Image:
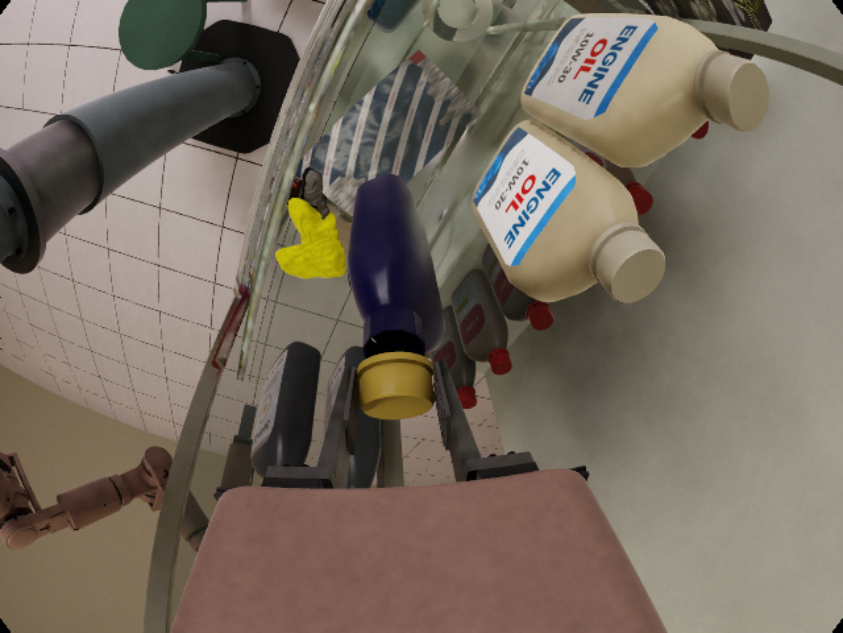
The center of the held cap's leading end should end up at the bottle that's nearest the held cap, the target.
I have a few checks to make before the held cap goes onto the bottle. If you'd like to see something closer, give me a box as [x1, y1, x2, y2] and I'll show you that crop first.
[340, 300, 480, 440]
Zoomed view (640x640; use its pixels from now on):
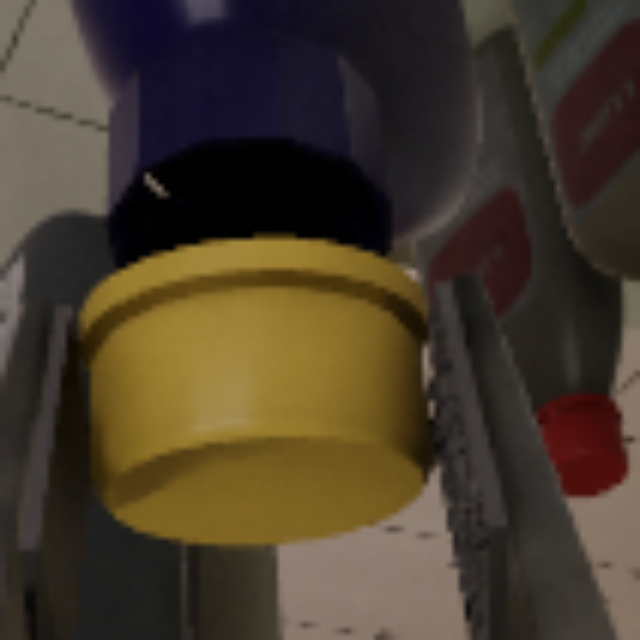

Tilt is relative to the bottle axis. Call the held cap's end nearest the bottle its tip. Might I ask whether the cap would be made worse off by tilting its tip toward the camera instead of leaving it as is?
Yes

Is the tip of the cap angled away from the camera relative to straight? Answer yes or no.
no
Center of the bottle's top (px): (250, 236)
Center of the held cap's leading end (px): (253, 321)
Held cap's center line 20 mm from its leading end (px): (262, 461)
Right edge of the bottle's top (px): (393, 229)
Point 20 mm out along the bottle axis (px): (256, 349)
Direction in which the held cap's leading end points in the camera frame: [-0.09, -0.82, 0.56]
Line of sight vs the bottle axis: 48°
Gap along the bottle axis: 15 mm
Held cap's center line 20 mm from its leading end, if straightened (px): (260, 444)
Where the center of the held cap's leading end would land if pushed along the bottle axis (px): (248, 237)
